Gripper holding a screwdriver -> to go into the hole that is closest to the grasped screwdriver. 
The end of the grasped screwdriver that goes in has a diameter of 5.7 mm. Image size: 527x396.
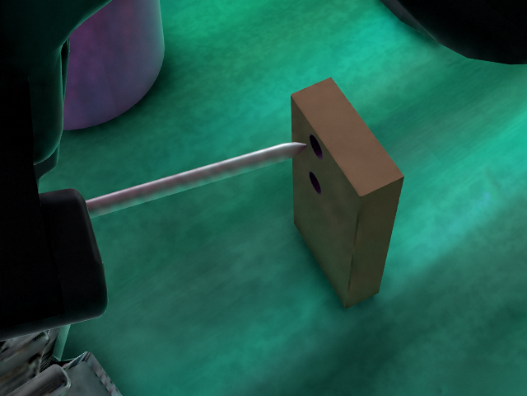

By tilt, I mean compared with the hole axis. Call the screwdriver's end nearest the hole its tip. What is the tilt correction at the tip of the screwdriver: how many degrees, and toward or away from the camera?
4° toward the camera
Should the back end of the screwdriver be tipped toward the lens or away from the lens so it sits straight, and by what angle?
Away from the lens, 4°
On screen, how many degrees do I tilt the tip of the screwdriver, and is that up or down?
8°, up
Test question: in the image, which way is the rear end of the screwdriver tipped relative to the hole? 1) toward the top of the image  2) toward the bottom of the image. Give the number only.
1
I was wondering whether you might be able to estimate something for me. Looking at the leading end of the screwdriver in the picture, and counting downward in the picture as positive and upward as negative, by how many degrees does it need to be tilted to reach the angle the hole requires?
-8°
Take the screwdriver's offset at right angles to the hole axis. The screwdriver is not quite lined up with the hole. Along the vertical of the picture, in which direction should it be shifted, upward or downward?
Downward
